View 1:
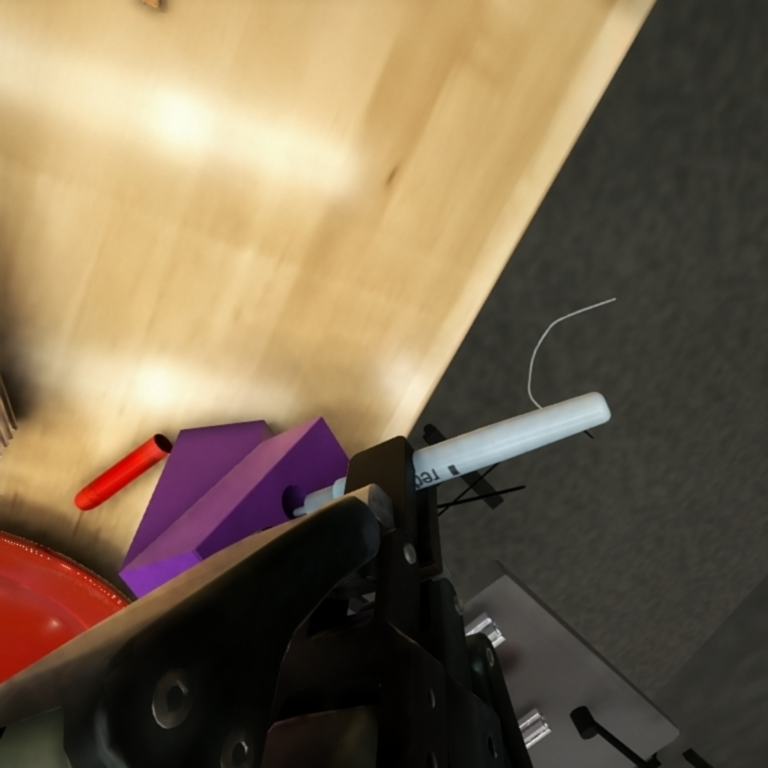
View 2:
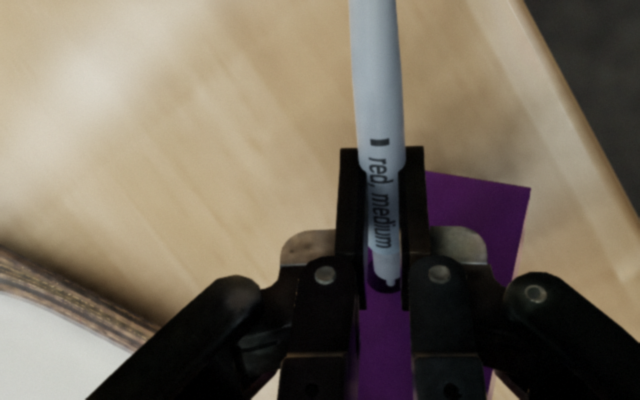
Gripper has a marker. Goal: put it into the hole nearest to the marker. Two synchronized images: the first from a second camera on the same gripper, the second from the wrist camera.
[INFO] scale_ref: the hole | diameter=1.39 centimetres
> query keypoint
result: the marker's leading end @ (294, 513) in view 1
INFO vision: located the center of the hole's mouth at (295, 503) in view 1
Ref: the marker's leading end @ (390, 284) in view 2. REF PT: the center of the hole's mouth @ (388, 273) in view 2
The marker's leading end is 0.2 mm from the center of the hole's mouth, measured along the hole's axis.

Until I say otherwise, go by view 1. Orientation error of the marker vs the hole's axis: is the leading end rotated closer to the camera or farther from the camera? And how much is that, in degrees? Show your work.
Leading end at (294, 513)
50 mm back along its center line: (412, 472)
If it were straight, that would be at (409, 477)
The difference has a component of 4.8 px farther from the camera
At about 1.51 px/mm, that's 4.8 / 1.51 = 3.2 mm
Its tail end leans asin(3.2 / 50) = 4° that way, so its leading end points closer to the camera
Answer: Closer, 4 deg
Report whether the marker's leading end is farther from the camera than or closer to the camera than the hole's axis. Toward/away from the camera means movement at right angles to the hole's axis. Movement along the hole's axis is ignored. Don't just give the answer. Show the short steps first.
View 1: leading end at (294, 513), hole at (295, 503)
View 2: leading end at (390, 284), hole at (388, 273)
Let g be the gap along the axis, d the offset away from view 1's camera, and s the offset downward in view 1
s ≈ 3.3 mm
In view 1 it looks -1.5 mm out along the axis: 0.73 g + 0.68 d - 0.01 s = -1.5
In view 2 it looks 0.4 mm across the axis (right is positive): 0.75 d + 0.66 s = 0.4
Solving: g = 0.2 mm, d = -2.4 mm
Answer: Closer
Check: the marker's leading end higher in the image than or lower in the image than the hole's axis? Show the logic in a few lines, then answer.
Leading end at (294, 513), hole at (295, 503)
Gap along the axis ≈ 0.2 mm
Pushed straight in, it lands at (293, 513)
Its miss has a component of 9.2 px down in the image
Scale that way ≈ 2.79 px/mm
Offset = 9.2 / 2.79 = 3.3 mm
Answer: Lower
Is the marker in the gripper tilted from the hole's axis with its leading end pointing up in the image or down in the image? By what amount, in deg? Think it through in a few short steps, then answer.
Leading end at (294, 513)
50 mm back along its center line: (412, 472)
If it were straight, that would be at (409, 477)
The difference has a component of 3.7 px up in the image
At about 3.25 px/mm, that's 3.7 / 3.25 = 1.1 mm
Its tail end leans asin(1.1 / 50) = 1° that way, so its leading end points down in the image
Answer: Down, 1 deg
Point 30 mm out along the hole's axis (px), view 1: (359, 482)
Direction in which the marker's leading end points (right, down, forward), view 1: [-0.83, 0.38, 0.40]
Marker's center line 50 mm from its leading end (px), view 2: (383, 169)
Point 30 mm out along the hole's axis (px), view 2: (380, 214)
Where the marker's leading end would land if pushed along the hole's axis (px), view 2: (390, 285)
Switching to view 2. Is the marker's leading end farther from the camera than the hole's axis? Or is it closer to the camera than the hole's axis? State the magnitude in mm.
Closer, 4.1 mm
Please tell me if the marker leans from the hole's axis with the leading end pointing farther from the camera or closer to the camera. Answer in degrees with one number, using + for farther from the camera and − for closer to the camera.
-3
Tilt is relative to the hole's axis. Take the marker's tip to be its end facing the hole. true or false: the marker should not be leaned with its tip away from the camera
false
